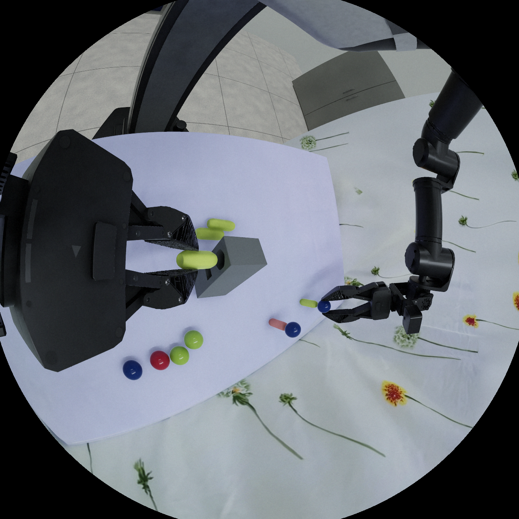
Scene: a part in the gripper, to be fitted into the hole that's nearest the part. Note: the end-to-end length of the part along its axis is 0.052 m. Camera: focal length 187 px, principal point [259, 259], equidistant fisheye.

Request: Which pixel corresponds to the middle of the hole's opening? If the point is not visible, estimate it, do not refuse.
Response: [219, 259]

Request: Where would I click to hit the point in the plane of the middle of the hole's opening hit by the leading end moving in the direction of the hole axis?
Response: [219, 259]

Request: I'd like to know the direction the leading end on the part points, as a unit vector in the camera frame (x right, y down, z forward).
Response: [0.46, 0.00, 0.89]

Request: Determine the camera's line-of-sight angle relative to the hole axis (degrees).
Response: 62.6 degrees

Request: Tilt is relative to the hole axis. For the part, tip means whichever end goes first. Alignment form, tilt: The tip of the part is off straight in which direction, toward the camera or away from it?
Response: The tip is off straight by 22.8° away from the camera.

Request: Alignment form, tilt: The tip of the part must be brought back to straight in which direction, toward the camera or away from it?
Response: The tip must be brought back 22.8° toward the camera.

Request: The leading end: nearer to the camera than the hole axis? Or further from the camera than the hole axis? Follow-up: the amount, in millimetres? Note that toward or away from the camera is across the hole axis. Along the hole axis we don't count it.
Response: Can't tell exactly from this view: probably between 6 mm nearer and 6 mm further. I'd look again from closer, or from another side.

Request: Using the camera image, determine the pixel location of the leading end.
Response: [213, 259]

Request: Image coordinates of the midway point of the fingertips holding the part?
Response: [194, 260]

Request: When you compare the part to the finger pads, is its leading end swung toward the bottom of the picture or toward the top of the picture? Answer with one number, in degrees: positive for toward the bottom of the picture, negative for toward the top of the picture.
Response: -2.5
